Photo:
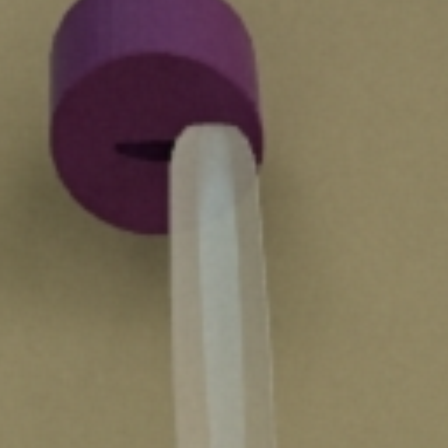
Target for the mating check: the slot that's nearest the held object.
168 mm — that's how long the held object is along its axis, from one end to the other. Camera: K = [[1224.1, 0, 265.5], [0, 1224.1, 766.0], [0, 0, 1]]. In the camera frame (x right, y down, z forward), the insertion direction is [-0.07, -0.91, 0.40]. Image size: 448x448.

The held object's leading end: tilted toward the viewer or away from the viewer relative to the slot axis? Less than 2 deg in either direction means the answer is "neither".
Away
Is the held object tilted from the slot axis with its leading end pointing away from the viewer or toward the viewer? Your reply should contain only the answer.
Away
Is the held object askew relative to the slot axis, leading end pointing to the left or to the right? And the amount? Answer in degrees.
Right, 0.6 deg
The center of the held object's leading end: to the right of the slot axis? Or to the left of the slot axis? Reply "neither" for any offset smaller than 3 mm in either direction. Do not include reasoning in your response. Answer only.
Right
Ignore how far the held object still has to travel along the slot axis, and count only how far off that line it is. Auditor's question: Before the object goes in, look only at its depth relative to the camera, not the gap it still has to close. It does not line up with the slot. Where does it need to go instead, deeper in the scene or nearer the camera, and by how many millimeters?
Deeper in the scene, 6.2 mm
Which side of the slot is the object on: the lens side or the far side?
the lens side
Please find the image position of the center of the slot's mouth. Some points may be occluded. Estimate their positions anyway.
(157, 151)
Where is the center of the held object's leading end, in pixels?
(210, 125)
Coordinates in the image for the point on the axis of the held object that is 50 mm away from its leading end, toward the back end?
(226, 384)
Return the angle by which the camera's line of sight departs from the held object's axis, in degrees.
34.1 deg
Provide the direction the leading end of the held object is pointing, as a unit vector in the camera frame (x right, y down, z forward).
[-0.06, -0.88, 0.47]
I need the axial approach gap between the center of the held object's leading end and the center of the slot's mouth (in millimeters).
2.9 mm
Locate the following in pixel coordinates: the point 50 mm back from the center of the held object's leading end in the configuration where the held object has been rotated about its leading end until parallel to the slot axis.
(231, 406)
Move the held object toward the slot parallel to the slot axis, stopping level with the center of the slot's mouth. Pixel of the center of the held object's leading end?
(209, 111)
